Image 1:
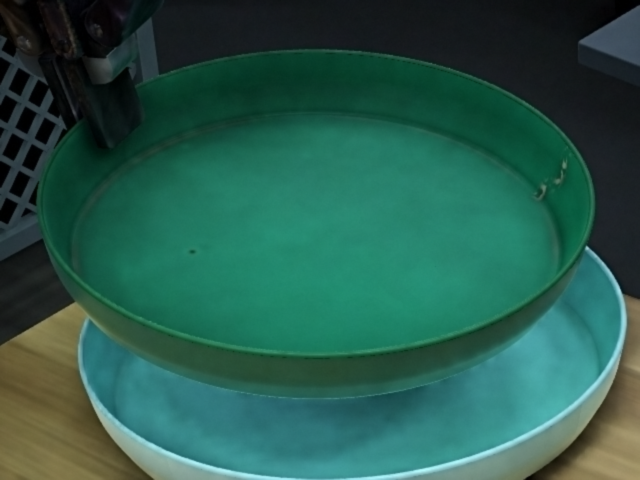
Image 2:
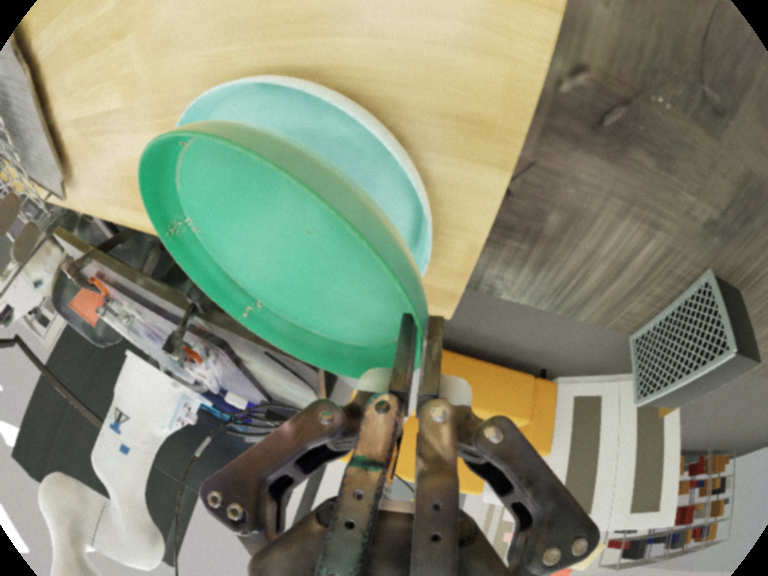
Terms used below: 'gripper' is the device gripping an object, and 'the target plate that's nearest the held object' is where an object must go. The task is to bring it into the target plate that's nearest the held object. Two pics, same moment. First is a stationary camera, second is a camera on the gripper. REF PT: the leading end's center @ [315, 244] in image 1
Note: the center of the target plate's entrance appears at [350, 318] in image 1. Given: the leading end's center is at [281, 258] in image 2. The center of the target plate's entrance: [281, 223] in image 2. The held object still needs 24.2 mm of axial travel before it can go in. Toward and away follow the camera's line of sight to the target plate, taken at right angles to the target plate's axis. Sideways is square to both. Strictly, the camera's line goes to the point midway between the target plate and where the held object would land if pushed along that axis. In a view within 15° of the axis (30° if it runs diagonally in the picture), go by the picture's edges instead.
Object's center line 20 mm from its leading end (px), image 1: [316, 194]
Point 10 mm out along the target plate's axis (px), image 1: [348, 293]
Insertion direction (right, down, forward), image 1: [0.08, 0.87, 0.49]
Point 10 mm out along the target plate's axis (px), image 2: [273, 235]
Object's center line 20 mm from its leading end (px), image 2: [261, 284]
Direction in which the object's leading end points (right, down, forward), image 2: [0.40, -0.75, 0.53]
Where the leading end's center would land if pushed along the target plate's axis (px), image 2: [300, 228]
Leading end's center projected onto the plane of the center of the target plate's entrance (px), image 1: [321, 306]
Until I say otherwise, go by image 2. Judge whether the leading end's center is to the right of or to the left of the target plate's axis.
Right
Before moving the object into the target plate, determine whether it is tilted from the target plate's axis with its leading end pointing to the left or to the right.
Right
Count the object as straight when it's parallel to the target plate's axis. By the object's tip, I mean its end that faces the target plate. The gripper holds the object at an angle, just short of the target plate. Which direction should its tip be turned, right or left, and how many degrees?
Left, 5.9 degrees
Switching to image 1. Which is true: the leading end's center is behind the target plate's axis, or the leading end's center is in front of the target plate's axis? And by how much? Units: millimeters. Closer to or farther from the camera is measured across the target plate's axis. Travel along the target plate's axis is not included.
Behind, 9.5 mm
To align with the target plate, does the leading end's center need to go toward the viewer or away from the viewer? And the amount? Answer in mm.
Toward, 9.5 mm
